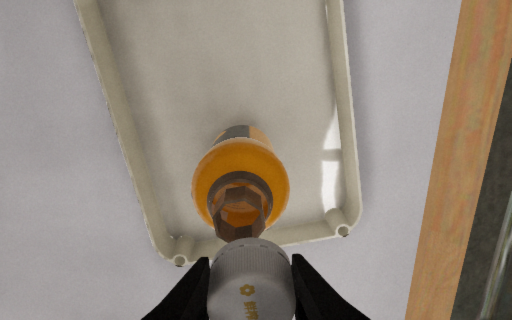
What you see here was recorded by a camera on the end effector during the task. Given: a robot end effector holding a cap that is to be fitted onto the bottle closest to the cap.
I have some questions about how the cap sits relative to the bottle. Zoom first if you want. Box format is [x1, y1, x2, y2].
[160, 140, 340, 320]
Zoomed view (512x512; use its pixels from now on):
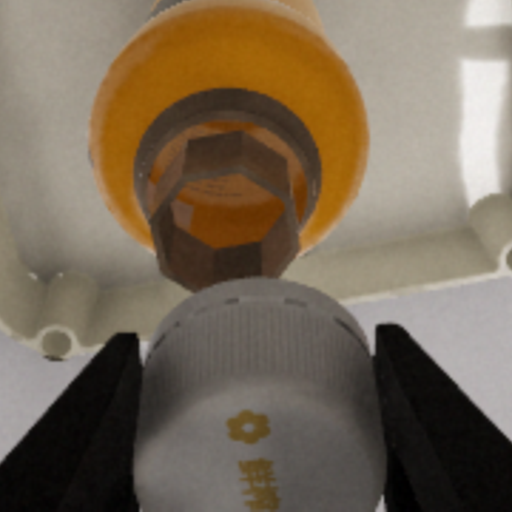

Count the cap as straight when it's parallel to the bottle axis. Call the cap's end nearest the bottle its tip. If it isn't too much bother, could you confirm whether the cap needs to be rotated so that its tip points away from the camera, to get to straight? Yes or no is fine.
Yes

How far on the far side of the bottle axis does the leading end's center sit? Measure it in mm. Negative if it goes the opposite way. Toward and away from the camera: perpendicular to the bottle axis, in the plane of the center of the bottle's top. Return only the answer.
5.2
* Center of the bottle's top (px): (225, 235)
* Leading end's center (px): (258, 368)
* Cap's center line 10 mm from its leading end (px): (259, 426)
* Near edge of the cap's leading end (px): (260, 275)
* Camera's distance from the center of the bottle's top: 14.5 cm
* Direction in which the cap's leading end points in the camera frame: [-0.03, -0.39, 0.92]
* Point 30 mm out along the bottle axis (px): (220, 343)

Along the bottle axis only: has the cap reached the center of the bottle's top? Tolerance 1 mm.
No
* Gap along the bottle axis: 28.1 mm
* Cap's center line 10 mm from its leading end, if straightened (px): (259, 418)
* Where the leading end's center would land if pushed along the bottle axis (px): (256, 264)
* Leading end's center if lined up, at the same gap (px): (220, 335)
